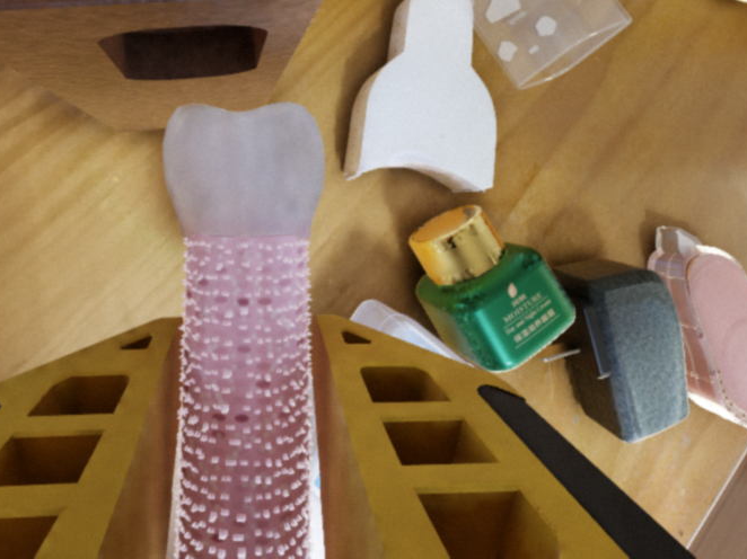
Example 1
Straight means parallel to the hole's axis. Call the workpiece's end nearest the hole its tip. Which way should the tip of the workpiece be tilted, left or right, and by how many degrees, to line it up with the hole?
Left, 7 degrees
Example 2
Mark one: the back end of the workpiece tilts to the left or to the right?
left
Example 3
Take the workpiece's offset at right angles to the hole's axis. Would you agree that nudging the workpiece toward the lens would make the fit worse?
No
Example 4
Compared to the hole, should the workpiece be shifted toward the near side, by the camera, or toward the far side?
Toward the near side, 1.5 mm.
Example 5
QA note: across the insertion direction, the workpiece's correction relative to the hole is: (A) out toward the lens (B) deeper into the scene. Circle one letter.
A
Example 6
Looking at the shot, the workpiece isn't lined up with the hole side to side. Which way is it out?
Right
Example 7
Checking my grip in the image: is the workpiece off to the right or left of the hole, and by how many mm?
Right, 11.2 mm
